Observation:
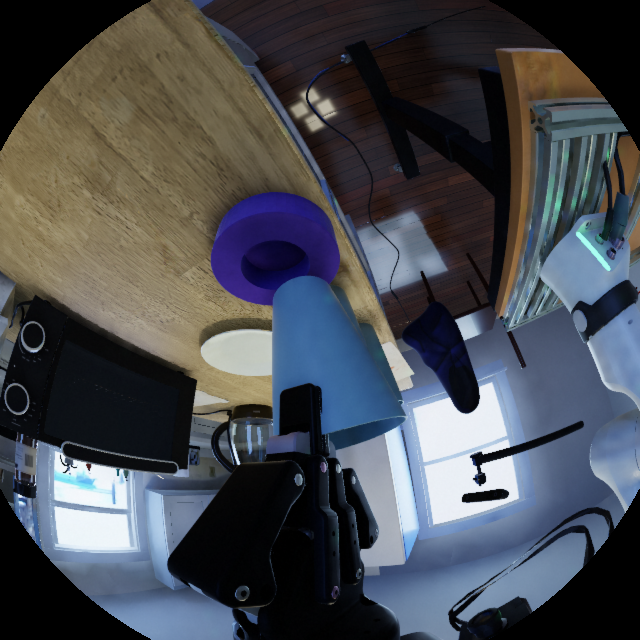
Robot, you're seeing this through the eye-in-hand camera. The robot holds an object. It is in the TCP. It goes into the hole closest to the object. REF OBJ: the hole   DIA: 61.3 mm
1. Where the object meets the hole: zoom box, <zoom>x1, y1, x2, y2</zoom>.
<zoom>160, 210, 460, 510</zoom>
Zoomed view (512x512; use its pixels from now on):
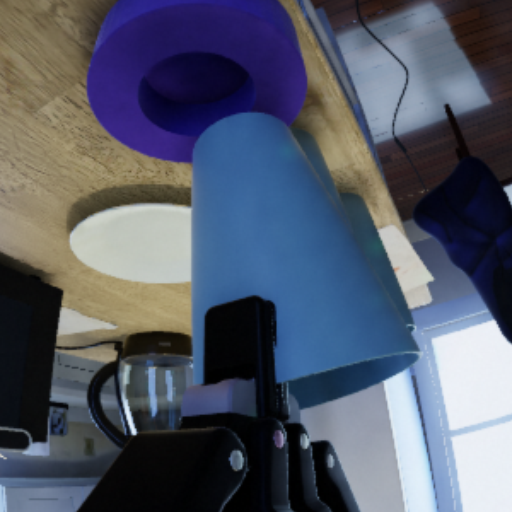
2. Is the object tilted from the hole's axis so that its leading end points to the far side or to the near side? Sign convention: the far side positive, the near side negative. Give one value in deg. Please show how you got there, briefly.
If it were straight, the object would be seen about 52° from end-on
It's seen about 48° from end-on
Its tail end leans 52 - 48 = 4° to the near side, so its leading end points to the far side
Final answer: 4
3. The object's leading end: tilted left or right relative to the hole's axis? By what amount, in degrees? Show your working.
Leading end at (242, 148)
50 mm back along its center line: (264, 227)
If it were straight, that would be at (250, 234)
The difference has a component of 13.5 px right
At about 2.19 px/mm, that's 13.5 / 2.19 = 6.2 mm
Its tail end leans asin(6.2 / 50) = 7° that way, so its leading end points left
Final answer: 7 deg left
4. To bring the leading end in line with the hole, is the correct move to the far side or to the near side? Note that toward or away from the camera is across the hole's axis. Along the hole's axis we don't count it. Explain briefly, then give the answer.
Leading end at (242, 148), hole at (196, 98)
Gap along the axis ≈ 19.8 mm
Pushed straight in, it lands at (240, 119)
Its miss has a component of 24.0 px to the far side
Scale that way ≈ 1.29 px/mm
Offset = 24.0 / 1.29 = 18.6 mm
Final answer: Near side
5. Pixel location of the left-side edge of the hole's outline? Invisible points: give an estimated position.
(138, 102)
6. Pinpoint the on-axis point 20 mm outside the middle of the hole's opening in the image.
(196, 127)
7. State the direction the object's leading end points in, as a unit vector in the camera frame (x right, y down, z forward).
[-0.24, -0.77, 0.59]
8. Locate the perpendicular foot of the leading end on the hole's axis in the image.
(196, 126)
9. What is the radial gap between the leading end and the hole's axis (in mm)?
29.3
